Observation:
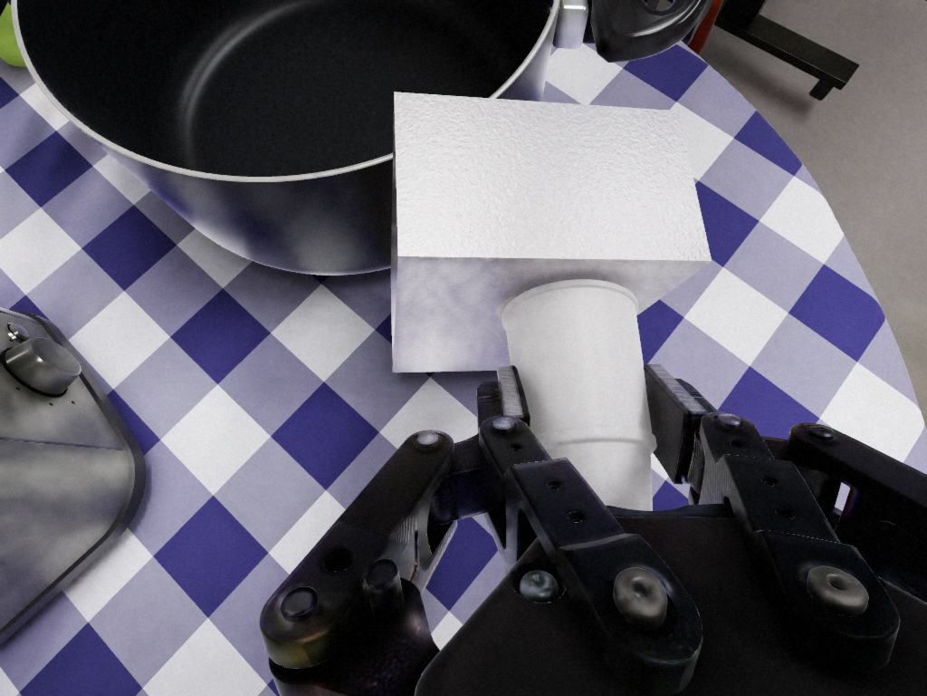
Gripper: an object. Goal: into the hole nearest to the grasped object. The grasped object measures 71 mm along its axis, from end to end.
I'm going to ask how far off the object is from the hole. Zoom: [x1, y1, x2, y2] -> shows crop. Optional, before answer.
[400, 230, 740, 570]
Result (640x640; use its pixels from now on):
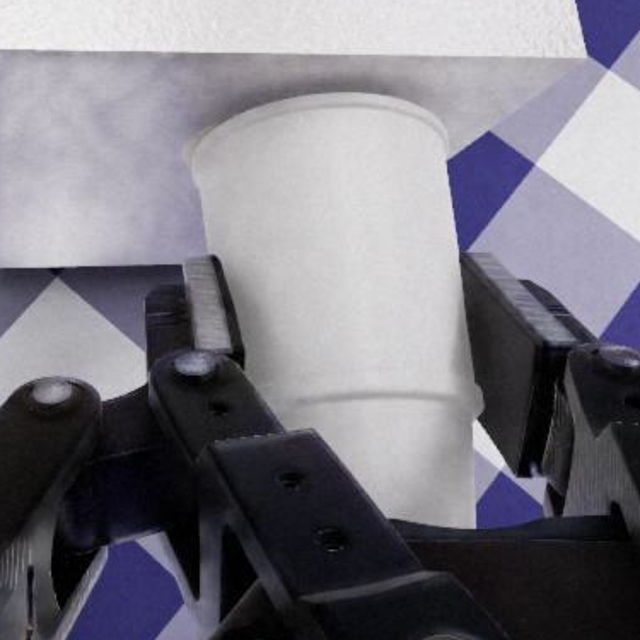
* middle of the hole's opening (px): x=307, y=145
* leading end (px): x=316, y=156
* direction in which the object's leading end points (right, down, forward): [-0.02, -0.91, 0.42]
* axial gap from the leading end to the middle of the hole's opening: 5.2 mm
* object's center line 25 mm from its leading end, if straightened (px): x=333, y=289
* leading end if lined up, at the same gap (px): x=310, y=170
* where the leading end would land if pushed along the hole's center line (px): x=313, y=130
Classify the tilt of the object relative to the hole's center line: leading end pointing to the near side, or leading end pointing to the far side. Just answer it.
far side
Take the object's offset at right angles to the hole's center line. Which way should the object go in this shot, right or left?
It should go left.
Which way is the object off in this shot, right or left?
It's off to the right.
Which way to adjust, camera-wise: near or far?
Far.
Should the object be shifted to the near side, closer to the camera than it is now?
No
